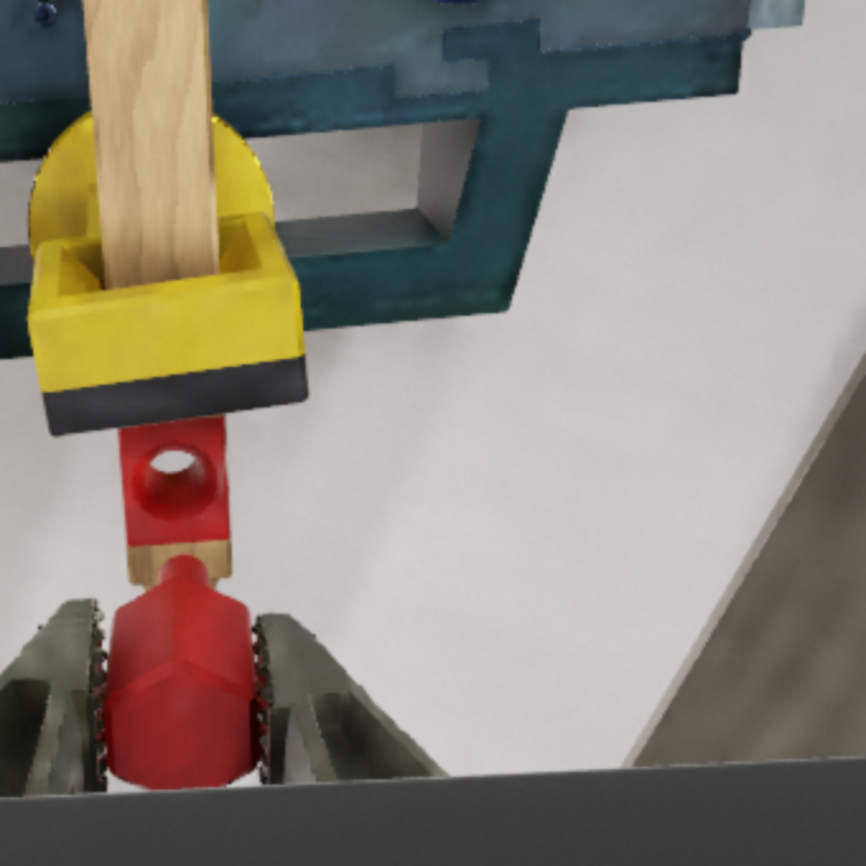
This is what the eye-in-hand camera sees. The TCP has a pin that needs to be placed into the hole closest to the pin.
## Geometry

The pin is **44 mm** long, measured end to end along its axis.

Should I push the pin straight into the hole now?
No. Tilt the pin's back end 3° right, pivoting on its leading end. Move the pin 3 mm towards the camera. Then guide it straight in.
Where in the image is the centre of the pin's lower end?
[183, 562]
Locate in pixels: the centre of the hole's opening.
[175, 482]
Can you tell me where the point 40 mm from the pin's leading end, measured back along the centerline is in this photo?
[182, 719]
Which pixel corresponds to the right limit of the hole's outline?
[213, 478]
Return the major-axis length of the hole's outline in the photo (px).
78 px
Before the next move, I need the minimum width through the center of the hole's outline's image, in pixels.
70 px
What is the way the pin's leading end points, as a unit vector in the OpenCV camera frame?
[-0.01, -0.41, 0.91]
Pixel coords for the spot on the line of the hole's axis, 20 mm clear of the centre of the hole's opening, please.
[182, 542]
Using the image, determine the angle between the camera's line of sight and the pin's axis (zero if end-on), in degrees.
26°
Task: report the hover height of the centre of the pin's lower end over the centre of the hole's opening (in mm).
20 mm
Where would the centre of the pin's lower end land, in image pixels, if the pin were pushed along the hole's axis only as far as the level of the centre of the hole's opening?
[176, 501]
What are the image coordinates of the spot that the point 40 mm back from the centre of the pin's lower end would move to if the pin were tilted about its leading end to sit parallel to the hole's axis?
[203, 722]
